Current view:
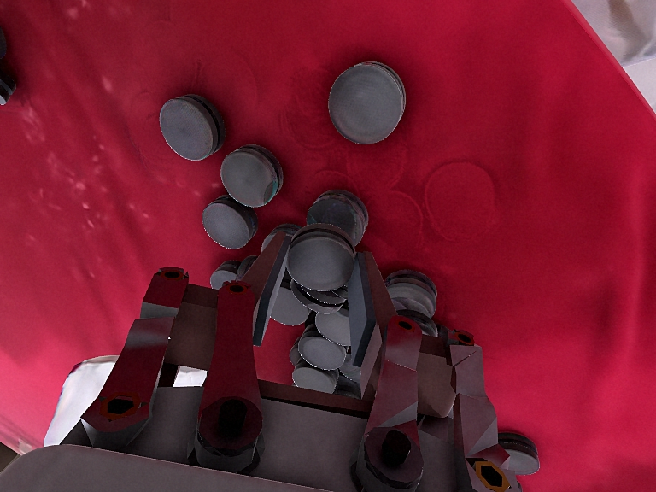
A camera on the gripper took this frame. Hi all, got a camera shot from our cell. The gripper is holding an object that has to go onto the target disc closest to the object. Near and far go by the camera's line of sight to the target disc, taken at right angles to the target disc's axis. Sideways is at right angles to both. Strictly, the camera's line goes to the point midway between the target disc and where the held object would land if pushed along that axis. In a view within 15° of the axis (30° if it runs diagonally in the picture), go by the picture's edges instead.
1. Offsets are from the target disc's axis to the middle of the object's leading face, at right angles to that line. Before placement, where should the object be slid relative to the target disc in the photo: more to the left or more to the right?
It should be slid more to the left.
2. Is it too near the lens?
No
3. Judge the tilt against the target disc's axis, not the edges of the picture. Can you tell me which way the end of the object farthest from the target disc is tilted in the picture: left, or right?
Right
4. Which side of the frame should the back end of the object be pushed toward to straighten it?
Left
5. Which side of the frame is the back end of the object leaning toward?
Right
